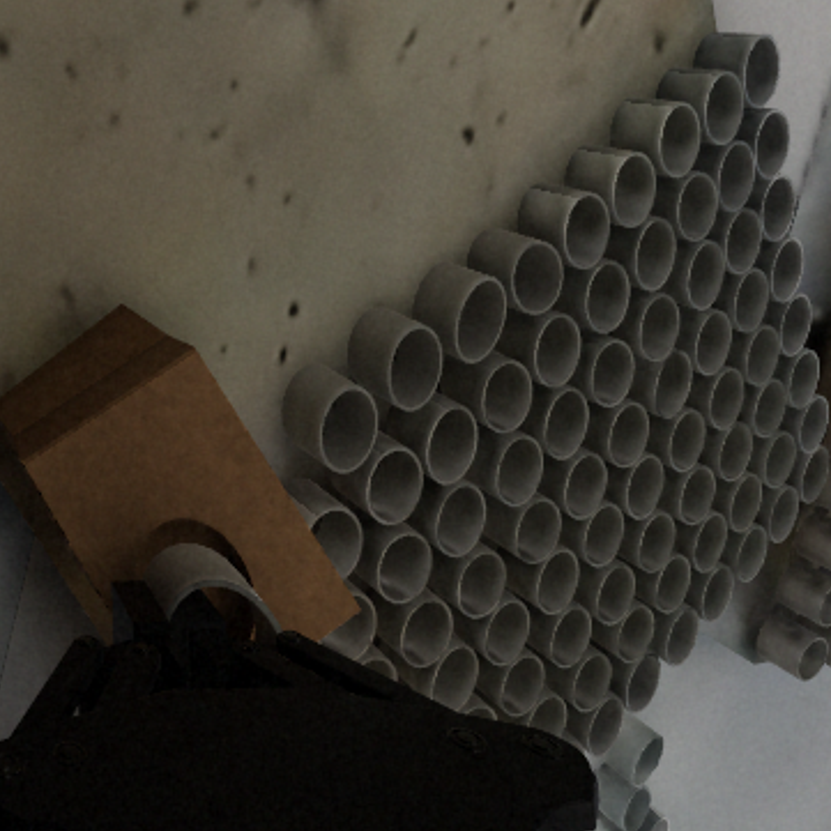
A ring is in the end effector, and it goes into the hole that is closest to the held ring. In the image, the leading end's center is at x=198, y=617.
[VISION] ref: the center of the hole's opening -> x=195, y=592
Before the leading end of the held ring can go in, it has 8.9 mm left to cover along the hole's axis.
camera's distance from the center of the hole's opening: 22.4 cm
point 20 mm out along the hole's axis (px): x=224, y=635
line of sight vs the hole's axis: 28 deg
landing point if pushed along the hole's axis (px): x=187, y=599
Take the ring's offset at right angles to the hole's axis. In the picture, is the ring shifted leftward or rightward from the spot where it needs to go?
It's shifted leftward.
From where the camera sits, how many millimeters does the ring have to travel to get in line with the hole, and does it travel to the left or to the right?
2.1 mm, to the right
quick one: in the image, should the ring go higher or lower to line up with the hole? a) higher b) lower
a
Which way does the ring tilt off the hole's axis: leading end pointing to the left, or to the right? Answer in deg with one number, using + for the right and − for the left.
-1
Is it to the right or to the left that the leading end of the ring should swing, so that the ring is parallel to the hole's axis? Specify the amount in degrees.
1 deg right
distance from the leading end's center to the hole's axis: 2.6 mm
